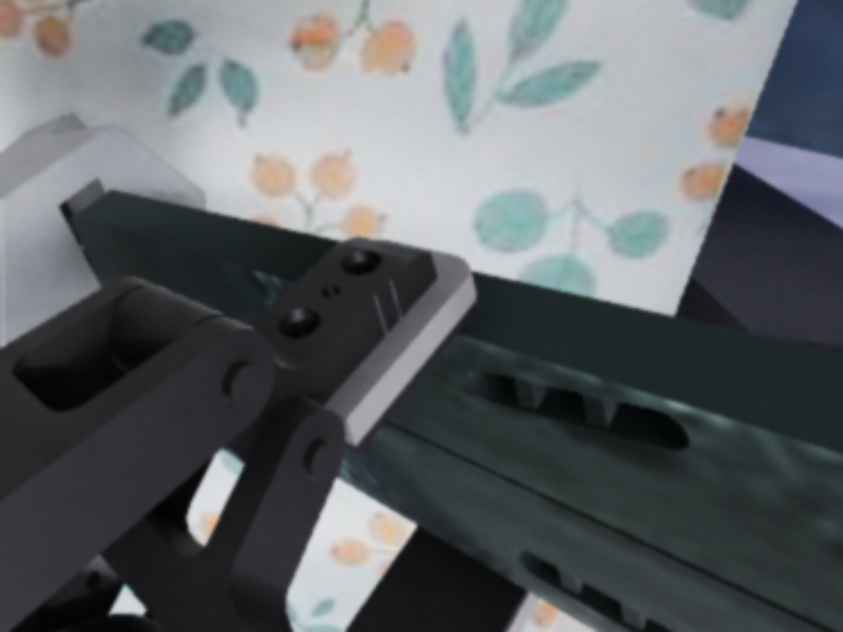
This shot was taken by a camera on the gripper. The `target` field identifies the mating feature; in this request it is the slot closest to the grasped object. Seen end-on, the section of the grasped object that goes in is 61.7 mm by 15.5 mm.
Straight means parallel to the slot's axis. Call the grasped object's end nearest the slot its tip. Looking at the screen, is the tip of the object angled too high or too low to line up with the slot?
Too high
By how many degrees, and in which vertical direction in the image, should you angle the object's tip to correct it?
9° down
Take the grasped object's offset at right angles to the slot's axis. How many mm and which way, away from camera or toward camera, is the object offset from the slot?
3.1 mm toward the camera.
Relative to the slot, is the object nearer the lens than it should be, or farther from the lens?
Nearer
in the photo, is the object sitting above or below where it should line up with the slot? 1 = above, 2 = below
2
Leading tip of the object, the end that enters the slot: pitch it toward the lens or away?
Toward the lens
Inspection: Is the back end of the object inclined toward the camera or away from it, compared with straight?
The back end is inclined 2° toward the camera.
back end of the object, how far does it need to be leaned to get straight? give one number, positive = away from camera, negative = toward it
+2°
